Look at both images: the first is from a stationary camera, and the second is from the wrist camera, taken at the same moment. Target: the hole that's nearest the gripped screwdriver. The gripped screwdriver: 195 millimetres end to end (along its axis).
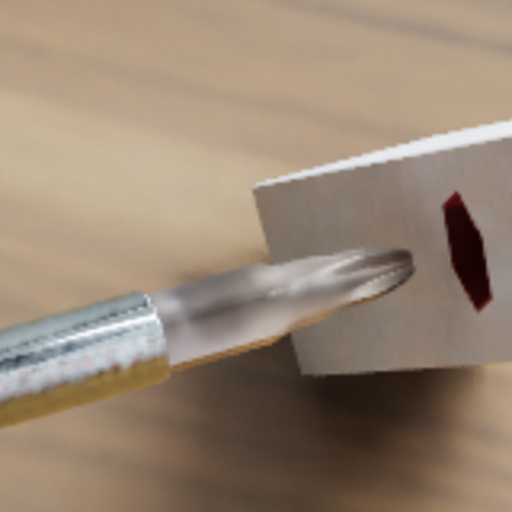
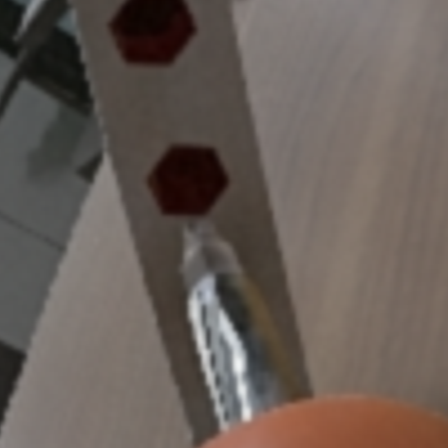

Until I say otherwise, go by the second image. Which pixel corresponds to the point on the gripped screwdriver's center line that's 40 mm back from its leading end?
[247, 367]

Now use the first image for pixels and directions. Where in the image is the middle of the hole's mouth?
[467, 252]

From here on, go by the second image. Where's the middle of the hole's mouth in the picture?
[188, 180]

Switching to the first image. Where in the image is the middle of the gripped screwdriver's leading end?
[410, 261]

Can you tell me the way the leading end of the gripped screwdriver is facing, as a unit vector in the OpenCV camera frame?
[0.90, -0.28, 0.34]

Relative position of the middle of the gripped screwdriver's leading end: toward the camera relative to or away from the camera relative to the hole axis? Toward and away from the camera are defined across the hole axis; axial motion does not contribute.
Away

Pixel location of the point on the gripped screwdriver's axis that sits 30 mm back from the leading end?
[92, 352]

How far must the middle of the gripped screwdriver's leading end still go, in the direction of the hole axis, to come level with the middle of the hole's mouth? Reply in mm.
3.7 mm

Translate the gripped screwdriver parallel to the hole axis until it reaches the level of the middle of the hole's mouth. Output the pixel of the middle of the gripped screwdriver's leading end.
[448, 250]

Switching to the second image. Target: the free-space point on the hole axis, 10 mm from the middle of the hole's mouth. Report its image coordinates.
[196, 207]

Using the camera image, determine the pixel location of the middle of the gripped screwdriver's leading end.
[197, 228]

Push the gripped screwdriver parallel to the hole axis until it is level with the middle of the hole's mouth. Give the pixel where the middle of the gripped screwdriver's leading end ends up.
[194, 217]

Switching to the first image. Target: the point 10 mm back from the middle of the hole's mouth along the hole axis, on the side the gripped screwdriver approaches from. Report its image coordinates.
[361, 281]
